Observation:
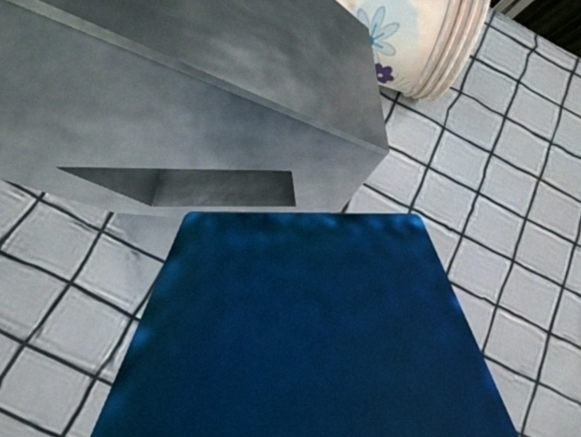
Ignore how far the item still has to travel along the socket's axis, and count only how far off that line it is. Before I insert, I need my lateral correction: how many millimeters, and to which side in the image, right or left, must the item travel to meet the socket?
29.8 mm, left

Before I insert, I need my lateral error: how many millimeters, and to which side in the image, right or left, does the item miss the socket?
29.8 mm, right

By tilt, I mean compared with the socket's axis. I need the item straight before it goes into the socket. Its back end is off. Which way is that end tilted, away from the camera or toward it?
Toward the camera.

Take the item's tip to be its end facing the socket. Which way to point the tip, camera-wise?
Toward the camera.

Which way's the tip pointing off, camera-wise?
Away from the camera.

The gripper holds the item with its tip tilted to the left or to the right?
The tip is tilted to the right.

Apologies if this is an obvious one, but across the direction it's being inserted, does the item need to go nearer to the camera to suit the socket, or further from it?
further

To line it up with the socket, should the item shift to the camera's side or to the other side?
the other side

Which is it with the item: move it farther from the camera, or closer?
Move it farther from the camera, 9.6 mm.
